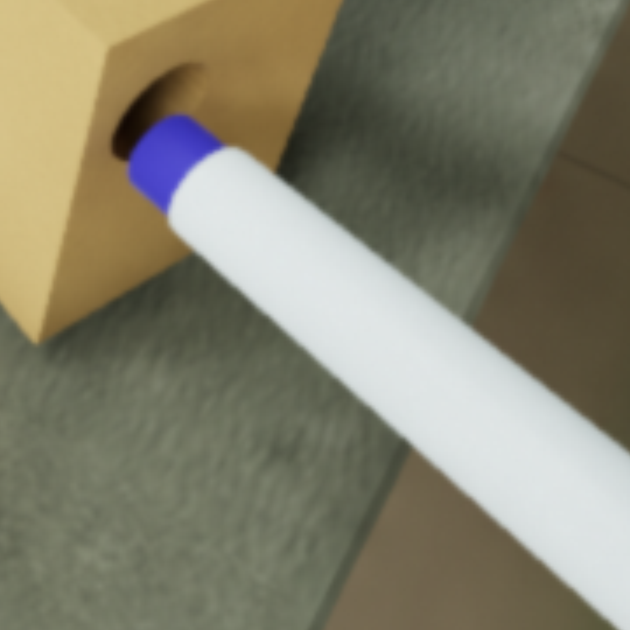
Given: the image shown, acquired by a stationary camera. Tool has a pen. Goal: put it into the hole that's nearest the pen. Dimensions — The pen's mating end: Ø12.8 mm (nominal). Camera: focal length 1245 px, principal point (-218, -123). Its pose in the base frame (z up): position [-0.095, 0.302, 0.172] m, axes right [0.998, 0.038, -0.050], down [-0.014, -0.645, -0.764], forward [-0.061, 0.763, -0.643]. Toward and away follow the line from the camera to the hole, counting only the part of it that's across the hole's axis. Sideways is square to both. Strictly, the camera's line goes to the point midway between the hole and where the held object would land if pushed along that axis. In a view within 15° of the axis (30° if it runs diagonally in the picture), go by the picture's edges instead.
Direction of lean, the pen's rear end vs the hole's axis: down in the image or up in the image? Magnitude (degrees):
3.4° up
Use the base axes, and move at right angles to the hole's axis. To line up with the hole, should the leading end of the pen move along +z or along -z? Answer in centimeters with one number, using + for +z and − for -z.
0.1
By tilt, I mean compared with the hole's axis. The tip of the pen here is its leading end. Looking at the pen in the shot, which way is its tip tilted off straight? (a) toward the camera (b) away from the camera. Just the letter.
b
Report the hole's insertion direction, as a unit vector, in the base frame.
[-0.54, 0.84, 0.00]
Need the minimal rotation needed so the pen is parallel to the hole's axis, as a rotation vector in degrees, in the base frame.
[6, 4, 0]
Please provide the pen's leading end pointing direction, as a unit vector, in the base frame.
[-0.53, 0.84, -0.12]
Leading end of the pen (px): (159, 149)
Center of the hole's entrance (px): (160, 112)
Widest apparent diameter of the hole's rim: 129 px
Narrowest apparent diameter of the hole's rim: 54 px
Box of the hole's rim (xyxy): [111, 61, 209, 160]
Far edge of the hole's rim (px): (179, 130)
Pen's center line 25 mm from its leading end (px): (322, 287)
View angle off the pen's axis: 61.9°
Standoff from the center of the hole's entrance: 0.4 cm
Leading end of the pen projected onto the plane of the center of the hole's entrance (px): (139, 130)
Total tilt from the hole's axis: 6.7°
